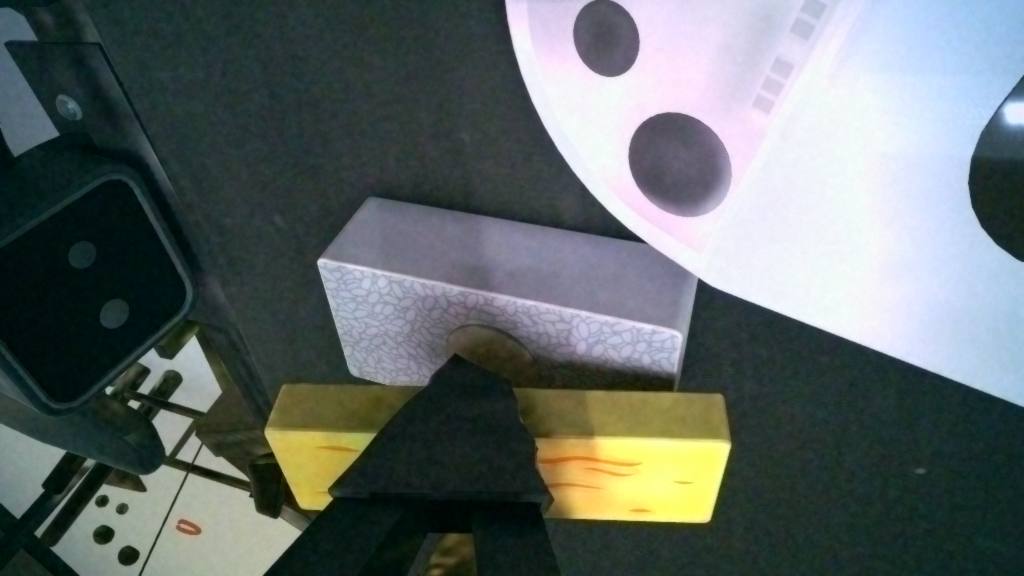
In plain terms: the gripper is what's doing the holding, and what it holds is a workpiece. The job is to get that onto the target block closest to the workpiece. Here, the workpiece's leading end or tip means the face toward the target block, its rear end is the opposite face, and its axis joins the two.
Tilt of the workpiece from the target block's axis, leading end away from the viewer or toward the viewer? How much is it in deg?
away, 5°

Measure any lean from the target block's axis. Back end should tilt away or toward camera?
away

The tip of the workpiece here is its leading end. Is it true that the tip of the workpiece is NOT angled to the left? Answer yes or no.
no

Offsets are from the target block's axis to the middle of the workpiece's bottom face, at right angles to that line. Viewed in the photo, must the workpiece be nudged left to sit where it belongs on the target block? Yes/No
Yes

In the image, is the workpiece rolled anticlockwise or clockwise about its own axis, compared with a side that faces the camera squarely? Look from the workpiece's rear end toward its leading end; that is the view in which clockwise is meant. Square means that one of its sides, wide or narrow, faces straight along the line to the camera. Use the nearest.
anticlockwise
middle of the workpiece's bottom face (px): [502, 428]
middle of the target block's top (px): [489, 364]
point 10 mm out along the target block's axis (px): [470, 403]
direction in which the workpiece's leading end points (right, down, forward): [0.06, -0.69, 0.73]
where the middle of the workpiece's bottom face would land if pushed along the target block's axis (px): [523, 378]
